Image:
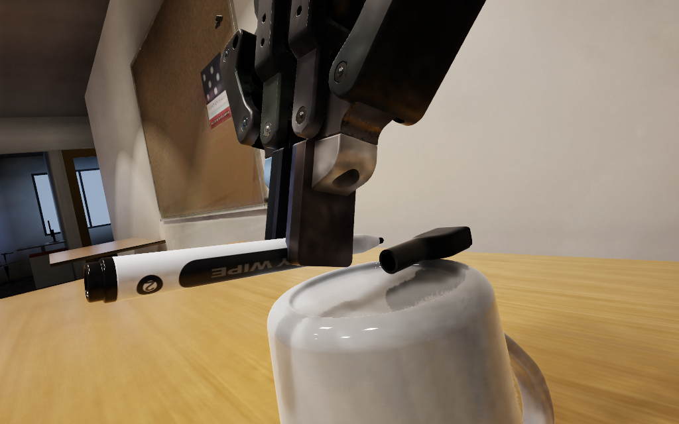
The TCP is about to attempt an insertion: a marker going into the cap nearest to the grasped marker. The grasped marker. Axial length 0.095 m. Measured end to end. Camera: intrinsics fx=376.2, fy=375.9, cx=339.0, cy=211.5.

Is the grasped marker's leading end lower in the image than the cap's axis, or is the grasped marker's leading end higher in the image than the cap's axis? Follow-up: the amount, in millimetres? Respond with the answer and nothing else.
higher, 8.4 mm

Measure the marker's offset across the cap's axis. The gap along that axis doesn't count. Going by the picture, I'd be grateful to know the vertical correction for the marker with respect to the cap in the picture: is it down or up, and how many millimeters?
Down, 8.4 mm
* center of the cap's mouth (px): [388, 262]
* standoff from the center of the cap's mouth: 0.0 mm
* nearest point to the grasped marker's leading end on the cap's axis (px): [388, 262]
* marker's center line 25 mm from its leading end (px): [332, 247]
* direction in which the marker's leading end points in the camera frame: [0.78, -0.05, 0.63]
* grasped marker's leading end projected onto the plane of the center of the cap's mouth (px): [384, 239]
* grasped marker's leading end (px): [384, 239]

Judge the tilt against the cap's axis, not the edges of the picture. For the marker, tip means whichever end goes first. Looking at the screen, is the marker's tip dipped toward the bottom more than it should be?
Yes

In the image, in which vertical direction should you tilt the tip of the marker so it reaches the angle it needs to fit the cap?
Up
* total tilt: 8°
